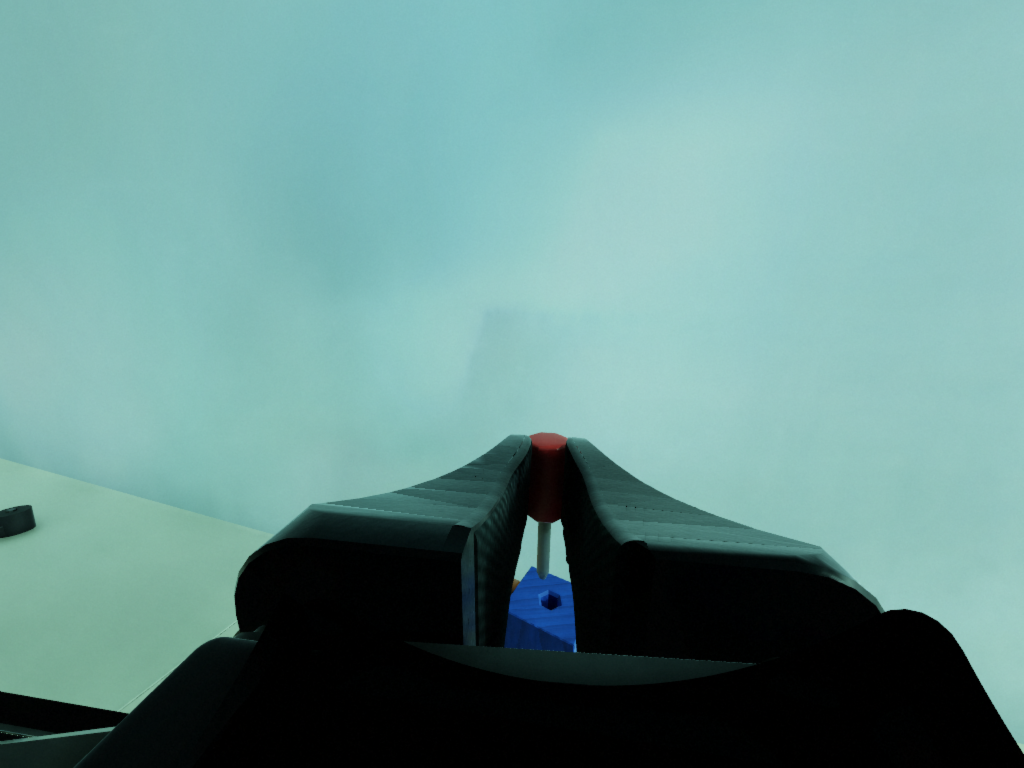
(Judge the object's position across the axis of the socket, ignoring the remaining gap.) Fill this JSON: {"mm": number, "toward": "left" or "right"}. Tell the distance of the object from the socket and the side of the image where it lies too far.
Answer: {"mm": 3, "toward": "left"}

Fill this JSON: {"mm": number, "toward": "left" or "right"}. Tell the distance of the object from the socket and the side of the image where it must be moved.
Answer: {"mm": 3, "toward": "right"}

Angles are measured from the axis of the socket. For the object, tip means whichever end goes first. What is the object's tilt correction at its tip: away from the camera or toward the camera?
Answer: The tip needs 2° toward the camera.

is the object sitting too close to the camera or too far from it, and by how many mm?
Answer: too far from the camera, 2 mm

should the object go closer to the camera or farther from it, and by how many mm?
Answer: closer to the camera, 2 mm
